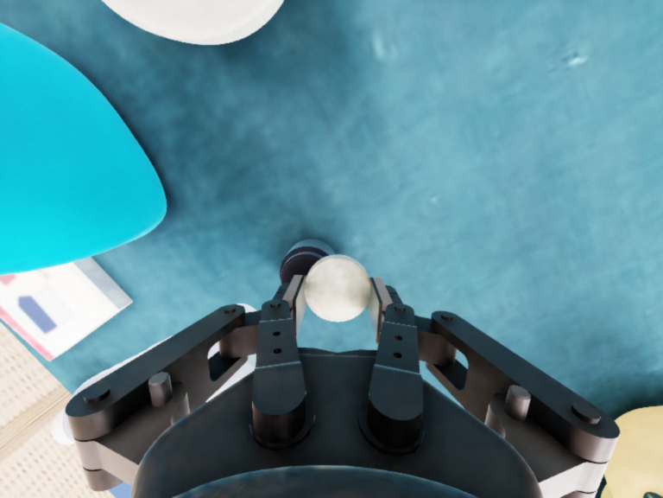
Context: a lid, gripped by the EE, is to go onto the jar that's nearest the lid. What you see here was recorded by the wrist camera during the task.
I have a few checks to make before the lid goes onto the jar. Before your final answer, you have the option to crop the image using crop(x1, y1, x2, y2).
crop(210, 200, 410, 400)
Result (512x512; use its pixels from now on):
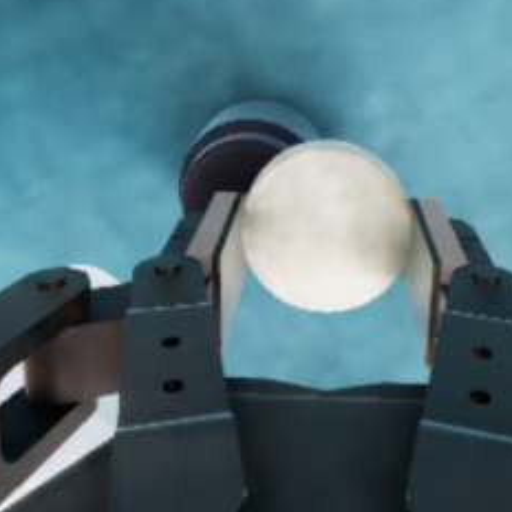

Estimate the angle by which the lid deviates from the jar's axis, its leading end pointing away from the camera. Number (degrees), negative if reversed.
4.6

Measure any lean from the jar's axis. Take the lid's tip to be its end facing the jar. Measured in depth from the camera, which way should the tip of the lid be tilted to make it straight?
Toward the camera

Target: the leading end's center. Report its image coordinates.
[326, 218]

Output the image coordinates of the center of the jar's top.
[246, 205]

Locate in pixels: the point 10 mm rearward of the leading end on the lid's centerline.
[326, 232]

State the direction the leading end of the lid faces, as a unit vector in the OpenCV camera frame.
[0.03, -0.19, 0.98]

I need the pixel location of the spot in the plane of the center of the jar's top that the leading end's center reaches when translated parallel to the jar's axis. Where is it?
[326, 209]
